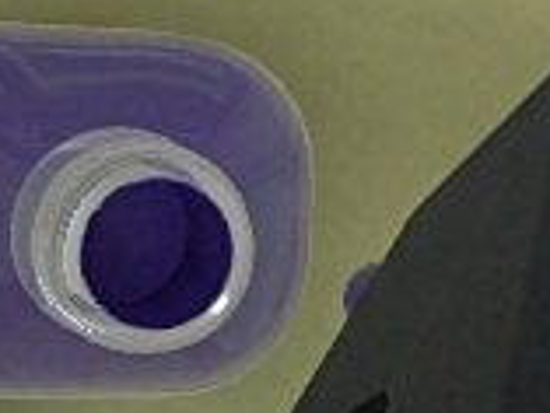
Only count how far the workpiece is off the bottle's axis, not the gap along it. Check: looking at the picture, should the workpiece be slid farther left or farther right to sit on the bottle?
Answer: Farther left
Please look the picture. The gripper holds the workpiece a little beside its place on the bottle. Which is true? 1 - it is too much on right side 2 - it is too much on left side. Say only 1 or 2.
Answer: 1
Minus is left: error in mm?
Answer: 6.4 mm
